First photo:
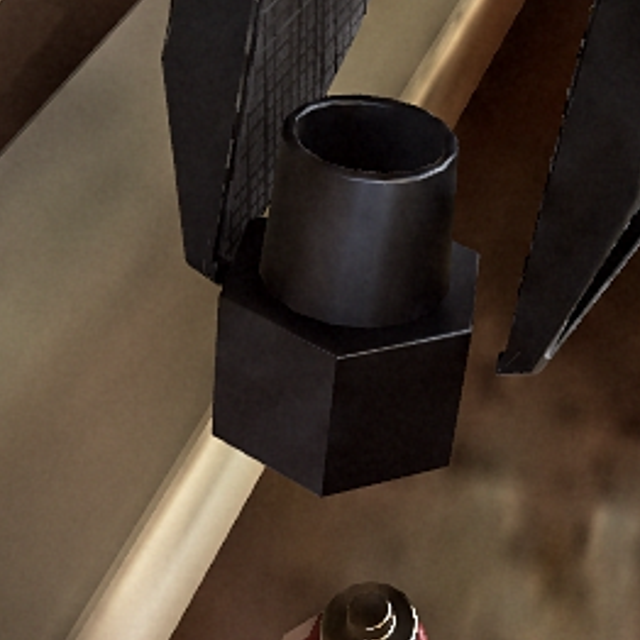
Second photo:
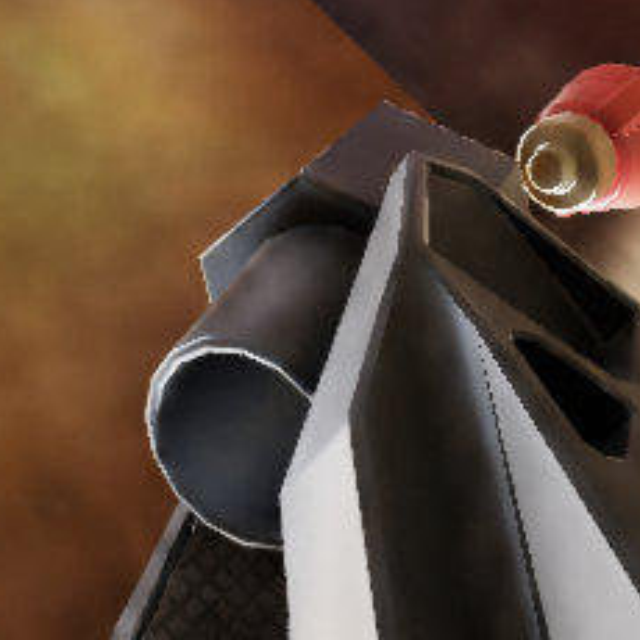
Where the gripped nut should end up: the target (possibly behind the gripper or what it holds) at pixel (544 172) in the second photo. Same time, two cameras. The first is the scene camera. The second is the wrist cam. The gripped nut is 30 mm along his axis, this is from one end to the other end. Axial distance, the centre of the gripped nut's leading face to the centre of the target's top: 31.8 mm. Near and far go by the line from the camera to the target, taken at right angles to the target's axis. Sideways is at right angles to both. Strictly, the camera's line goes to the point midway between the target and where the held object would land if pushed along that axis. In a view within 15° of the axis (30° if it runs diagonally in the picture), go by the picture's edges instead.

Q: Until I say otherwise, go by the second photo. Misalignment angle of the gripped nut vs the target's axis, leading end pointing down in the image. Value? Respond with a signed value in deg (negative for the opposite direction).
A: -13
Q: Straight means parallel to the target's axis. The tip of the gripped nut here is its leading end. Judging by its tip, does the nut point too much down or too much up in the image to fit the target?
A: up
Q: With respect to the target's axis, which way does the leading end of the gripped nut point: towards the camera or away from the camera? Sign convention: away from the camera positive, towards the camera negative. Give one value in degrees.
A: 5
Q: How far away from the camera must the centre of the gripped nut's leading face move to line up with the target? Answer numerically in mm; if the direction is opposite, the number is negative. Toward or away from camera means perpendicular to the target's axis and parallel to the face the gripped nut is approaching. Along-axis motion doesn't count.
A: 4
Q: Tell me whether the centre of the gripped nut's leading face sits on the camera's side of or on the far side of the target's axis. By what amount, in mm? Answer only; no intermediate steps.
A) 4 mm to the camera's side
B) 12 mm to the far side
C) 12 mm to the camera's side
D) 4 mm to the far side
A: A
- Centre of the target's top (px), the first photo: x=369, y=608
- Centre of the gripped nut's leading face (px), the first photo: x=340, y=410
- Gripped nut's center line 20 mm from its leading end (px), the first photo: x=360, y=233
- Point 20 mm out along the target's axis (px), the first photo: x=370, y=505
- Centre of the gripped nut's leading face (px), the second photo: x=417, y=236
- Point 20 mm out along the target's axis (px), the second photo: x=452, y=219
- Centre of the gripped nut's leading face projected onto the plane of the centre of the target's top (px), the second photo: x=572, y=158
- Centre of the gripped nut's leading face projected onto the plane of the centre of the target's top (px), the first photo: x=343, y=586
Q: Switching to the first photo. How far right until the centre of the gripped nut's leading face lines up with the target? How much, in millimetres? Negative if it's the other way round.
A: 3
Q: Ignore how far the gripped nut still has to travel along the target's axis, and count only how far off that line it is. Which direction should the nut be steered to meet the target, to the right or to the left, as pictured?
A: It should be steered to the right.
